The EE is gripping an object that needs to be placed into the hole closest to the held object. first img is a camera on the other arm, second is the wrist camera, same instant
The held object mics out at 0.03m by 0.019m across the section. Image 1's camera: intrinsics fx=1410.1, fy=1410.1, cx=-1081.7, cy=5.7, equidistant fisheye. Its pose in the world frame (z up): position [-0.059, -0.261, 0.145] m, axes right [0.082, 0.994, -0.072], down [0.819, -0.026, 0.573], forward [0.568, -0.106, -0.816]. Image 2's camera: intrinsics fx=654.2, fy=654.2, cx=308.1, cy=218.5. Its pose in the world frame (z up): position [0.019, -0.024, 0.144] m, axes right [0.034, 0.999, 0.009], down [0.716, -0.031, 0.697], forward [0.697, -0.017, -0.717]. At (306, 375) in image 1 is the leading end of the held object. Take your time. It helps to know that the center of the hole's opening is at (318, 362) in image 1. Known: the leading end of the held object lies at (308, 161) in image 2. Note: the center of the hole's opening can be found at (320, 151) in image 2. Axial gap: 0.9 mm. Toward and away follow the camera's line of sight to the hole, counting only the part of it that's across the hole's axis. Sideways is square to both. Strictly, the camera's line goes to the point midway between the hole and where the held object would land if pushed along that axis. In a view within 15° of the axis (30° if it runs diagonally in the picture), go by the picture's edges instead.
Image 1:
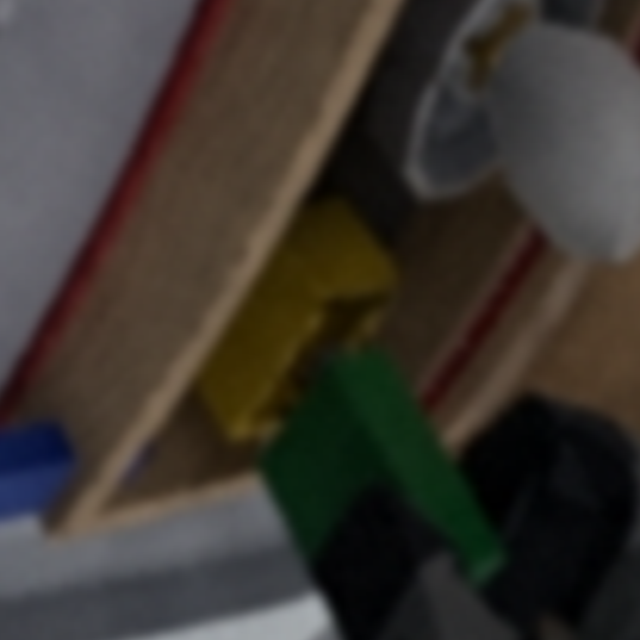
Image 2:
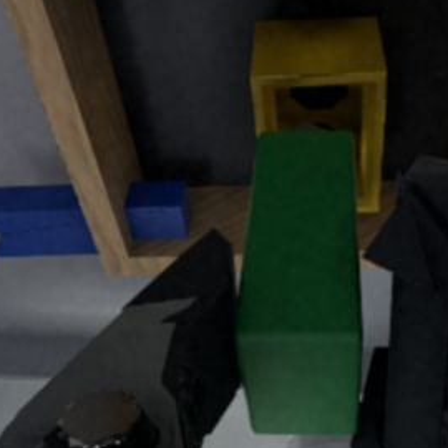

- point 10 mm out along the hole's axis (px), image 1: (342, 401)
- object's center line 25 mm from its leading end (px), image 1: (365, 477)
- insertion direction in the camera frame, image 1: [0.07, -0.57, 0.82]
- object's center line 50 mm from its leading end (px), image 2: (302, 355)
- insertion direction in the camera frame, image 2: [-0.01, -0.70, 0.72]
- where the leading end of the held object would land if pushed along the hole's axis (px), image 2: (308, 158)
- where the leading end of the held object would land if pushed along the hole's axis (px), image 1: (304, 372)

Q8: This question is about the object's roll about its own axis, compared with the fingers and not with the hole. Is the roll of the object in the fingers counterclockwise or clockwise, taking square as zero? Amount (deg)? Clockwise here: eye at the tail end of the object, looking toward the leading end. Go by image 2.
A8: 0°

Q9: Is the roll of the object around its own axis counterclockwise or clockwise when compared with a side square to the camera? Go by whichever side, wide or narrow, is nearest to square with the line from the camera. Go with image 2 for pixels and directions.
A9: counterclockwise

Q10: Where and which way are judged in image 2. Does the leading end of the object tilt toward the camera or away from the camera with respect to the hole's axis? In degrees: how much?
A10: 0°

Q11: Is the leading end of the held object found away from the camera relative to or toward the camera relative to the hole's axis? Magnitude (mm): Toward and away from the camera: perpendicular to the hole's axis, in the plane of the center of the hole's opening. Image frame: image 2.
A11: away, 2.1 mm

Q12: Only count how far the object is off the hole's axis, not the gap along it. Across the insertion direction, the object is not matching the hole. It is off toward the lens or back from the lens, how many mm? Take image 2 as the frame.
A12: Back from the lens, 2.1 mm.

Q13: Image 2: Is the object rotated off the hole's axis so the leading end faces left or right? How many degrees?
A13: right, 2°

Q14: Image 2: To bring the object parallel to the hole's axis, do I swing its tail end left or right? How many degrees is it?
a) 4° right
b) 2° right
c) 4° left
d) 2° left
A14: b

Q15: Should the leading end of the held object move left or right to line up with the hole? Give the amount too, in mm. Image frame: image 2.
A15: right, 2.8 mm

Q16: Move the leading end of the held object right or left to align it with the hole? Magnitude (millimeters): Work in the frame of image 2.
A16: right, 2.8 mm
